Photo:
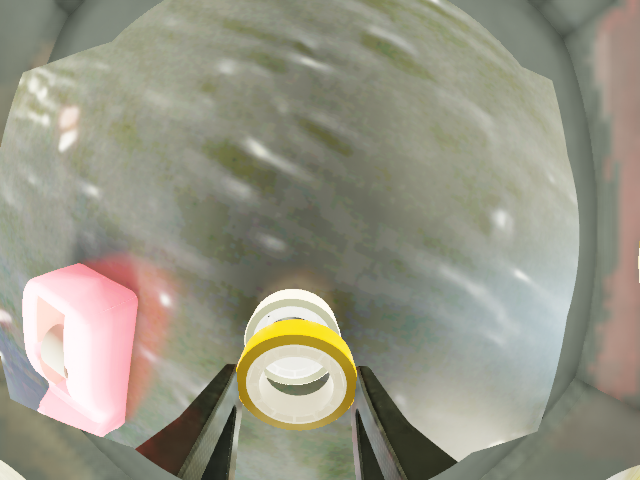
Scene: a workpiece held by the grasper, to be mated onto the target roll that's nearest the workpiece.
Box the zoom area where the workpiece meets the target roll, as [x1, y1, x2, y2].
[200, 250, 390, 440]
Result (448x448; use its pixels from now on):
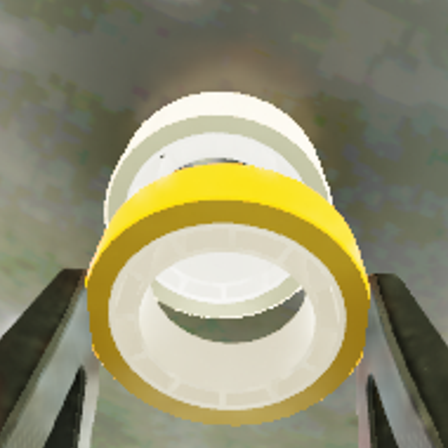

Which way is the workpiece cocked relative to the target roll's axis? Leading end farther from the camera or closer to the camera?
closer

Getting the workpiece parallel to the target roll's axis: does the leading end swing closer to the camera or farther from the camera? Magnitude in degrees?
4° farther

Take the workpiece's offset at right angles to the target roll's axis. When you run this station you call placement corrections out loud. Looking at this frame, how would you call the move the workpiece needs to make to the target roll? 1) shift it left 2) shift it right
1

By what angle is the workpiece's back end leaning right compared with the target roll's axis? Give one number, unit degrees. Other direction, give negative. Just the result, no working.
-1

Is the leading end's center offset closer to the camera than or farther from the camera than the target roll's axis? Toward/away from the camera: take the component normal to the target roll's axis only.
farther

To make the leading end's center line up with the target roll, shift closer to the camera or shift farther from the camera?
closer
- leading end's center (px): [229, 282]
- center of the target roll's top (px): [218, 222]
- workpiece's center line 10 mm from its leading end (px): [227, 317]
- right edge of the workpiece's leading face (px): [360, 286]
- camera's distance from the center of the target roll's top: 12.7 cm
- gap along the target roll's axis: 17.1 mm
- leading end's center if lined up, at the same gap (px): [215, 264]
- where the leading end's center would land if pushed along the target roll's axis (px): [230, 239]
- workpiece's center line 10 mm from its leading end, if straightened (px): [228, 313]
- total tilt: 4°
